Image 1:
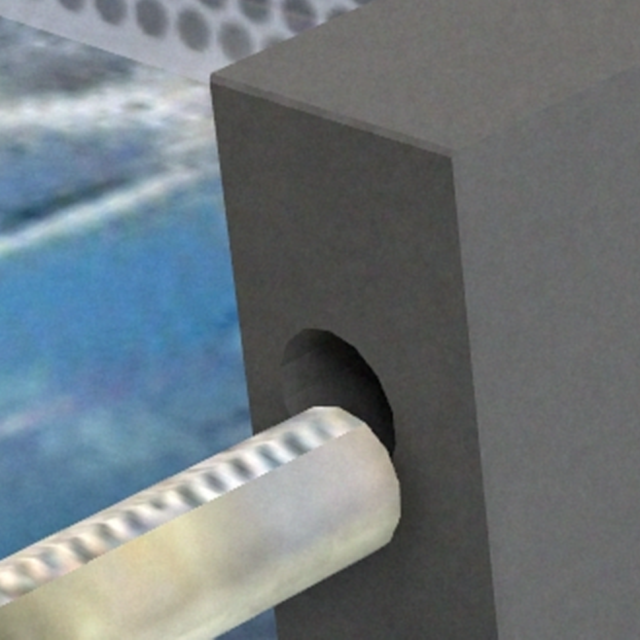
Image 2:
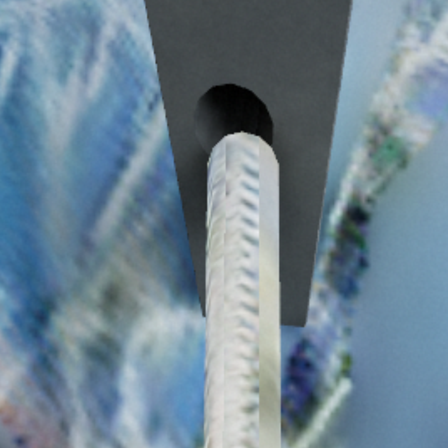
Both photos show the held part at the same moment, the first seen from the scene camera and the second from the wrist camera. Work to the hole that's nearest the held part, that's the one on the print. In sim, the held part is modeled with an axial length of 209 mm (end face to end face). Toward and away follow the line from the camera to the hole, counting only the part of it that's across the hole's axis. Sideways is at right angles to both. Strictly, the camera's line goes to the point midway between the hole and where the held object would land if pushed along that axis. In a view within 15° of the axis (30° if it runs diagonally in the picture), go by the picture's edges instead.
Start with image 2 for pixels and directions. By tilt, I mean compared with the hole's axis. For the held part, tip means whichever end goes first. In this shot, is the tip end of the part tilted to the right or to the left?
It's tilted to the left.
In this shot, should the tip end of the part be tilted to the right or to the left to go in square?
It should be tilted to the right.
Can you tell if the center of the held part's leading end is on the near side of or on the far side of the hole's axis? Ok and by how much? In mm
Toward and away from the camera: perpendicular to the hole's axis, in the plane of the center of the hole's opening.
Far side, 7.5 mm
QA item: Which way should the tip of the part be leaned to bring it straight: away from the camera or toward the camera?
The tip should be leaned 7° toward the camera.
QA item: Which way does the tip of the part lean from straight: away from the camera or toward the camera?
The tip leans 7° away from the camera.
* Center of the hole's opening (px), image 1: (337, 405)
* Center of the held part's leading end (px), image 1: (343, 479)
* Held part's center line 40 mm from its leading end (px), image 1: (107, 600)
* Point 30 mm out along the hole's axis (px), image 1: (143, 507)
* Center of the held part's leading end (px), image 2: (243, 171)
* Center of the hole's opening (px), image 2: (233, 129)
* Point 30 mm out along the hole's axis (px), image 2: (219, 251)
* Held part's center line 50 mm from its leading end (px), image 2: (242, 352)
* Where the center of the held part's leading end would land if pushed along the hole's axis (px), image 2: (244, 162)
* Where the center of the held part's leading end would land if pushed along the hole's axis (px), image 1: (357, 472)
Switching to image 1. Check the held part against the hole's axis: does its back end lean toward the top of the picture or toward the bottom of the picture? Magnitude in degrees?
Up, 1°
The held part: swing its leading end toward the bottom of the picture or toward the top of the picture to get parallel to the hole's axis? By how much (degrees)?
Up, 1°
